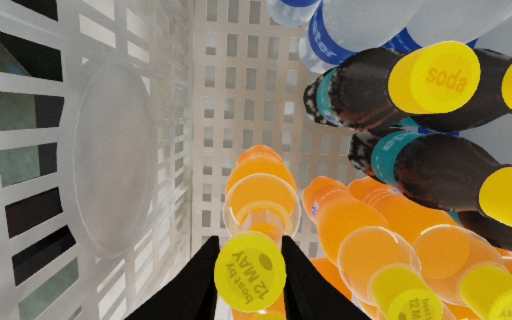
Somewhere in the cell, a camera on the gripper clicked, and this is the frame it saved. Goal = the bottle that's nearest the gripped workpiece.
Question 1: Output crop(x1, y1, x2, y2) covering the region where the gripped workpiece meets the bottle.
crop(180, 180, 320, 320)
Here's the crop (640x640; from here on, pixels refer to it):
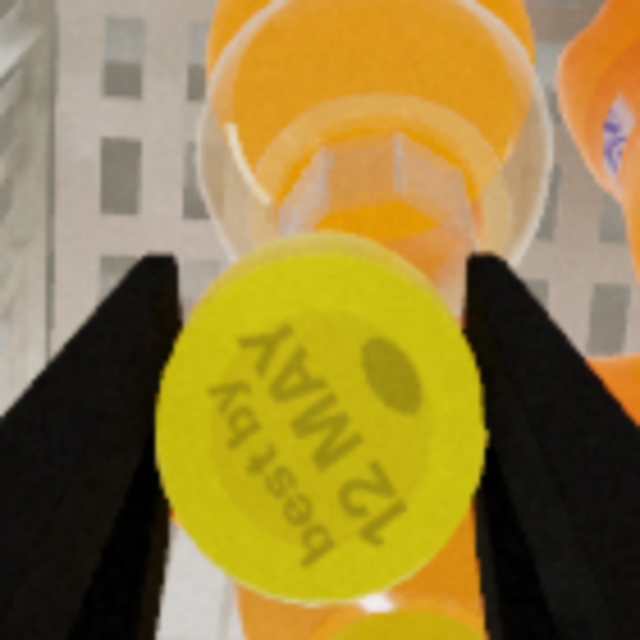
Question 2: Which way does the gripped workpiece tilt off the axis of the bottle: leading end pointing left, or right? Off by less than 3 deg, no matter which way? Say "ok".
ok
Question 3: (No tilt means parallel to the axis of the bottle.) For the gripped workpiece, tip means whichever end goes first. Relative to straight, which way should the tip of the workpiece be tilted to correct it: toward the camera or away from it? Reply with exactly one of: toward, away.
toward
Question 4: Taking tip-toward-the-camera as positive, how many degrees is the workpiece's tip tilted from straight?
-21 degrees
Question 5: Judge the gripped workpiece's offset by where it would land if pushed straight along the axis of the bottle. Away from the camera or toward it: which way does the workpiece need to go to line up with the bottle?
toward
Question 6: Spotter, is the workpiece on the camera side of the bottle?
No
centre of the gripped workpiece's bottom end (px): x=321, y=375
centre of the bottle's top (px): x=381, y=287
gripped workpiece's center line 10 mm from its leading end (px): x=321, y=401
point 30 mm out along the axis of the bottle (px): x=391, y=486
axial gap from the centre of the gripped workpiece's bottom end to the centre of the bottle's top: 0.8 cm
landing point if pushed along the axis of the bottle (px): x=323, y=330
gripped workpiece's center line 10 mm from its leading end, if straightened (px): x=318, y=442
